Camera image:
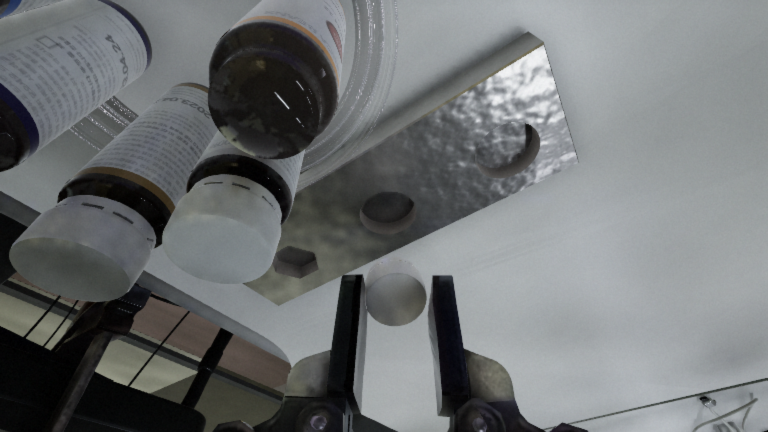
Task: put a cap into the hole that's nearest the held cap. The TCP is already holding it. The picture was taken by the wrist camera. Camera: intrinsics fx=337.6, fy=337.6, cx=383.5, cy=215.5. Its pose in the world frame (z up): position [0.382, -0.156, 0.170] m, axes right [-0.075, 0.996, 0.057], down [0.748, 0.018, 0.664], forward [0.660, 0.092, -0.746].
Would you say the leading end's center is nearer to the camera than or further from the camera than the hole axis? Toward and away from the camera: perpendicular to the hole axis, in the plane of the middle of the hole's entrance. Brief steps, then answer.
Leading end at [393, 281], hole at [388, 214]
Gap along the axis ≈ 36.1 mm
Pushed straight in, it lands at [387, 217]
Its miss has a component of 3.5 px further from the camera
Scale that way ≈ 1.63 px/mm
Offset = 3.5 / 1.63 = 2.1 mm
So: further
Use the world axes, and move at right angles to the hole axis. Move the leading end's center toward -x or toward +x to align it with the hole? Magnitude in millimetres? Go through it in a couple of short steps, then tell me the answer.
Move to the right ≈ 0.6 mm, along [-0.15, 0.99, 0.00]
Move further from the camera ≈ -2.2 mm, along [0.99, 0.15, 0.00]
x: 0.6 × -0.15 + -2.2 × 0.99 = -2.3 mm
So: -x, 2.3 mm
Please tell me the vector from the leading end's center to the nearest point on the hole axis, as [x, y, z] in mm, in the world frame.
[-2.2, 0.3, 0.0]
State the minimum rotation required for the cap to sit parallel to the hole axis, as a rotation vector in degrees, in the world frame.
[-2, 24, 0]
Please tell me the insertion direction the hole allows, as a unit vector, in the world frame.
[0.00, 0.00, -1.00]
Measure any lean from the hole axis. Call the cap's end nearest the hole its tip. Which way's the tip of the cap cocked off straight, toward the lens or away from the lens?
Away
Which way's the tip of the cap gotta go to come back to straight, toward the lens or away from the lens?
Toward
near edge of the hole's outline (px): [386, 191]
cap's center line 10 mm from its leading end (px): [395, 295]
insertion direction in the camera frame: [-0.06, -0.66, 0.75]
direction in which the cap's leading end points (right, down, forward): [-0.04, -0.30, 0.95]
